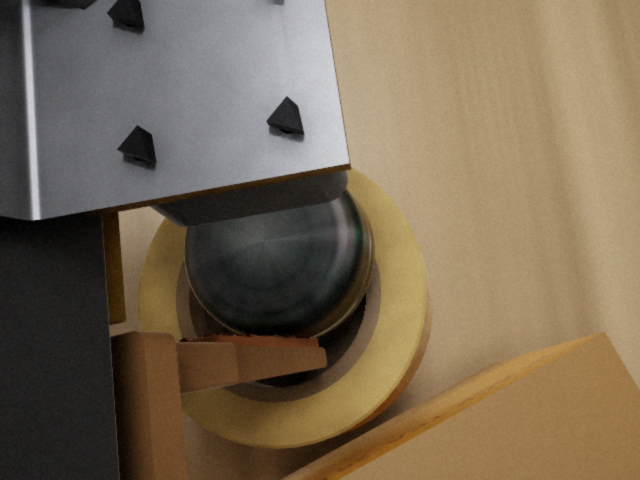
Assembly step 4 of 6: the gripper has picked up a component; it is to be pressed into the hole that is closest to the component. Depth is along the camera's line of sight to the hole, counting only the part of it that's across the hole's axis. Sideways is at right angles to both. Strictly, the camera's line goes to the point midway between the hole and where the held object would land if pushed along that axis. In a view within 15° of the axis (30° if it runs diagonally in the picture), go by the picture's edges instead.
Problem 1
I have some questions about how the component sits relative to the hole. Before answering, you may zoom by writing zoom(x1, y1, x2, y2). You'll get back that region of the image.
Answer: zoom(120, 70, 500, 450)
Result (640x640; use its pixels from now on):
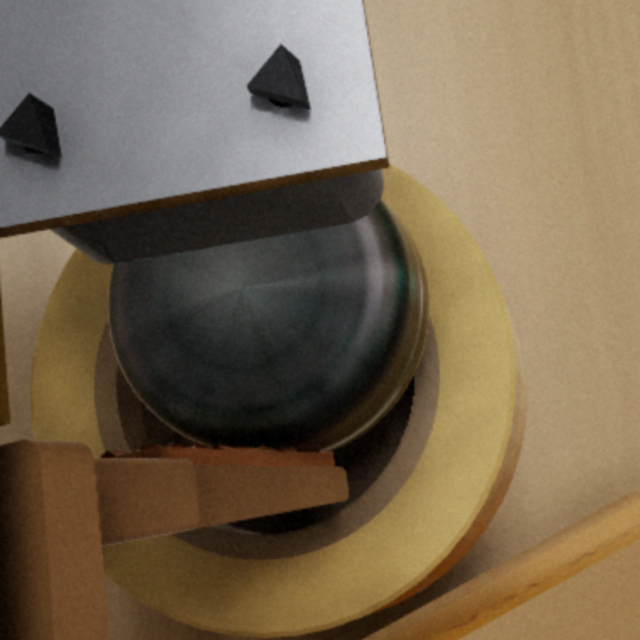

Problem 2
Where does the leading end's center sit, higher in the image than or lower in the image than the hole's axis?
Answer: higher

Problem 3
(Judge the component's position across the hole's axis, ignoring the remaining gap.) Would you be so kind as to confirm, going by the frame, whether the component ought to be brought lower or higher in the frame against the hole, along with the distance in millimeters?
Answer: Lower, 9.5 mm

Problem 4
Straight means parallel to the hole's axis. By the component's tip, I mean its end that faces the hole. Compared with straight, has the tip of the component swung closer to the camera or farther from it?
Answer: closer

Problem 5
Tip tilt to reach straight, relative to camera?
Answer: 4° away from the camera.

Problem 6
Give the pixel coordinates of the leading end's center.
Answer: (284, 312)

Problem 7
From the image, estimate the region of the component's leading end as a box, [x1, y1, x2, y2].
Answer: [148, 170, 430, 461]

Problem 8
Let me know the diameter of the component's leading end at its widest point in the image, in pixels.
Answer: 297

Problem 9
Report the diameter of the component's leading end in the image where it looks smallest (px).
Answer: 276

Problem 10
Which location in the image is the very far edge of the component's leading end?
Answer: (168, 247)

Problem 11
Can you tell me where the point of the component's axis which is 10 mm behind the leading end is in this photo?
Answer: (260, 298)

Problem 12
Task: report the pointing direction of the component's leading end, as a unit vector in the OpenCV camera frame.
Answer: [0.28, 0.20, 0.94]

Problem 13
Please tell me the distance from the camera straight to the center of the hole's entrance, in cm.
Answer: 17.4 cm

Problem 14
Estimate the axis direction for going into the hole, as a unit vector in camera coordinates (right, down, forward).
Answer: [0.21, 0.19, 0.96]

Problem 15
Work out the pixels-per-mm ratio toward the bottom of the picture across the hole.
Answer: 7.1

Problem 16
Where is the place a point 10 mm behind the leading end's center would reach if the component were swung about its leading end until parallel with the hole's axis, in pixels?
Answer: (266, 299)

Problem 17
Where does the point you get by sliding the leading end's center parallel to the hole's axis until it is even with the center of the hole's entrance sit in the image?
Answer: (293, 317)
